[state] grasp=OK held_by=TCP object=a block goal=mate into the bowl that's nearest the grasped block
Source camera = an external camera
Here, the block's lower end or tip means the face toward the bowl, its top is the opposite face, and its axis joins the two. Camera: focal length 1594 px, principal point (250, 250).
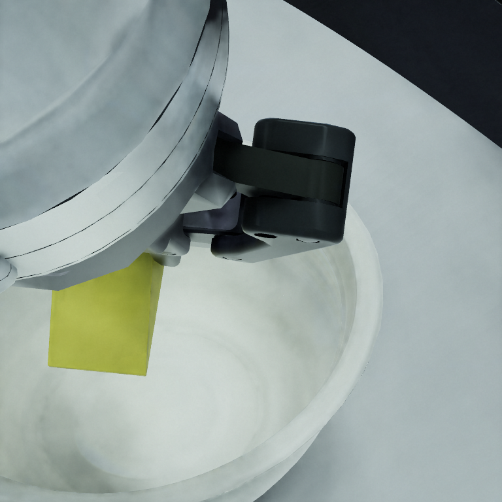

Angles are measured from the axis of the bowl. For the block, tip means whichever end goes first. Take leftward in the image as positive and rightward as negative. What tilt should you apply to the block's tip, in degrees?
10°

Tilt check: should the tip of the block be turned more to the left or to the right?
left

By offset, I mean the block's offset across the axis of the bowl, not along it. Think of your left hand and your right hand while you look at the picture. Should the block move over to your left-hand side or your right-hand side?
It should move over to the right-hand side.

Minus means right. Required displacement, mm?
-1.5 mm

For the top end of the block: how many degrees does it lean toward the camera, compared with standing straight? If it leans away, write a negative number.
+23°
